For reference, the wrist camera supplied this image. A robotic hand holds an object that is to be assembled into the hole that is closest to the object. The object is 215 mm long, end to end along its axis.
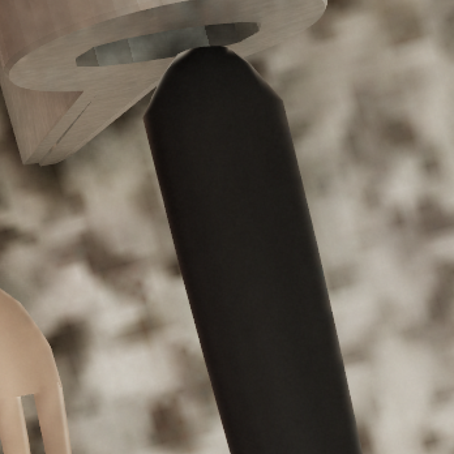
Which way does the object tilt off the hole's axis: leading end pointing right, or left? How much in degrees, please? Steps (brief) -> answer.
Leading end at (202, 62)
30 mm back along its center line: (263, 312)
If it were straight, that would be at (269, 321)
The difference has a component of 4.7 px left
At about 8.68 px/mm, that's 4.7 / 8.68 = 0.5 mm
Its rear end leans asin(0.5 / 30) = 1° that way, so its leading end points right
=> 1° right

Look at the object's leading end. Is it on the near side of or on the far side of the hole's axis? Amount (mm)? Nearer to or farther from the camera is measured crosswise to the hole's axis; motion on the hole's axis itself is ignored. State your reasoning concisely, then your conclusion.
Leading end at (202, 62), hole at (169, 44)
Gap along the axis ≈ 1.8 mm
Pushed straight in, it lands at (197, 46)
Its miss has a component of 8.3 px to the far side
Scale that way ≈ 1.94 px/mm
Offset = 8.3 / 1.94 = 4.3 mm
=> 4.3 mm to the far side

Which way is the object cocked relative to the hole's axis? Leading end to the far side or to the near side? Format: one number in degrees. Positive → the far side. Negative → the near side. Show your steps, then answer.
If it were straight, the object would be seen about 79° from end-on
It's seen about 65° from end-on
Its rear end leans 79 - 65 = 14° to the near side, so its leading end points to the far side
=> 14
